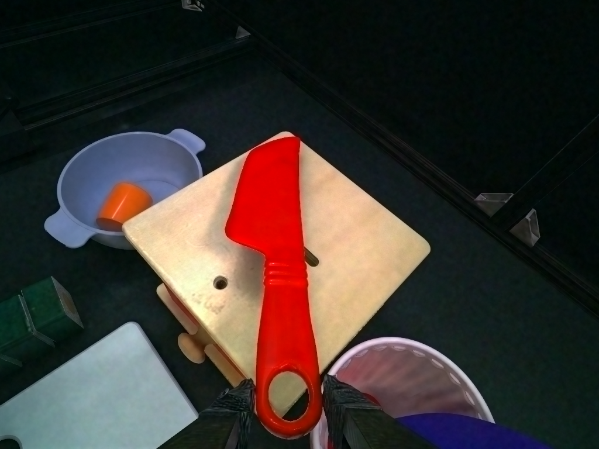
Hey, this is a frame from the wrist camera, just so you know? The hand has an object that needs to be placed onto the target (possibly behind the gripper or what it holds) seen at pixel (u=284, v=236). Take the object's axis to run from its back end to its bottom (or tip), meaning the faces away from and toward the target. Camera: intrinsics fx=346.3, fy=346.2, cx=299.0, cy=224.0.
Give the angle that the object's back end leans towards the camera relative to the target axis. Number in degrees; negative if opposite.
-11
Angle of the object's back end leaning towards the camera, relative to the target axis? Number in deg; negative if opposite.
-11
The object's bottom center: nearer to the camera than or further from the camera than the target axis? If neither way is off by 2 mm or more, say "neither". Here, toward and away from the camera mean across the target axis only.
nearer
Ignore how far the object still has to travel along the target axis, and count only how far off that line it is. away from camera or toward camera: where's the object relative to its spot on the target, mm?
toward camera, 18.9 mm
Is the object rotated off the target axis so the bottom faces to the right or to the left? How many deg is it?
right, 2°
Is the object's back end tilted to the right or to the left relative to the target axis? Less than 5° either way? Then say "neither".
neither
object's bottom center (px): (286, 235)
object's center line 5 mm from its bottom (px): (287, 228)
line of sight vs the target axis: 32°
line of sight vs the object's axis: 44°
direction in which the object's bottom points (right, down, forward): [-0.13, 0.71, 0.70]
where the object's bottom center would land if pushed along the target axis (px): (281, 261)
